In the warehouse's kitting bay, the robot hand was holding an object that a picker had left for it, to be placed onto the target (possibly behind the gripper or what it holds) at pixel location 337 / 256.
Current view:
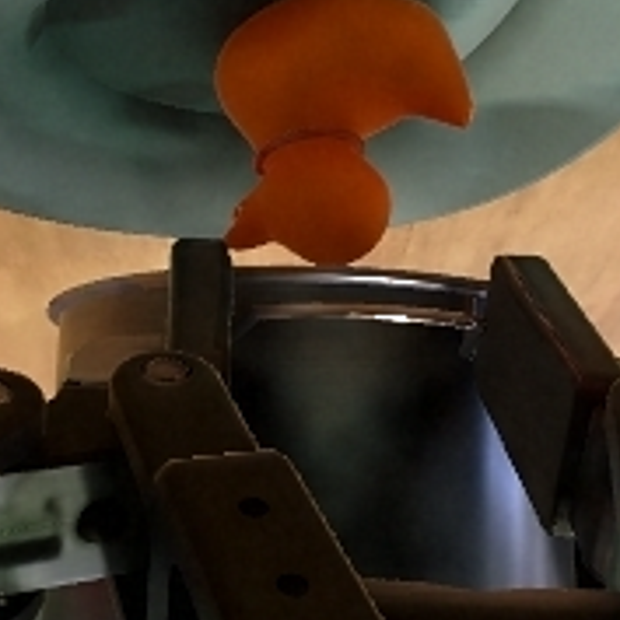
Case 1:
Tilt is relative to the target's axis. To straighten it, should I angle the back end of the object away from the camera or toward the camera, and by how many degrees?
Toward the camera, 9 degrees

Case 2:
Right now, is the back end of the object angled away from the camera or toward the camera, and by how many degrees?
Away from the camera, 9 degrees

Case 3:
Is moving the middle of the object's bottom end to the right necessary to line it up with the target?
yes

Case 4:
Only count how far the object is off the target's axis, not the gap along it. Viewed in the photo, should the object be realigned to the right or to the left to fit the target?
Right

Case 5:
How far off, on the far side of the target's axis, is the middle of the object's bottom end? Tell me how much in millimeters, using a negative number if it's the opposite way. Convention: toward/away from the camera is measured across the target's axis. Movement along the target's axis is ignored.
1

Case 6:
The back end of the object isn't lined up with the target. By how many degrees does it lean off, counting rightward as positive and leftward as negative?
-9°

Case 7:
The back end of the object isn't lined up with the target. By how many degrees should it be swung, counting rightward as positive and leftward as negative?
+9°

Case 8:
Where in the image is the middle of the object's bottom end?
(306, 318)

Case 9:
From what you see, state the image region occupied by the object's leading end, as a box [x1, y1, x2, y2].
[47, 260, 578, 356]

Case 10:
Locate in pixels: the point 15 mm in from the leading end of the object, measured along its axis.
(305, 400)

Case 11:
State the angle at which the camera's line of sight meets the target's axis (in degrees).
68

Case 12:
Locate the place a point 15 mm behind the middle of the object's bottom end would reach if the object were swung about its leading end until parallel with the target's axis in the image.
(318, 397)

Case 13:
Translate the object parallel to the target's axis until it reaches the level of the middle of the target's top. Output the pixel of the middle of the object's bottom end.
(298, 265)
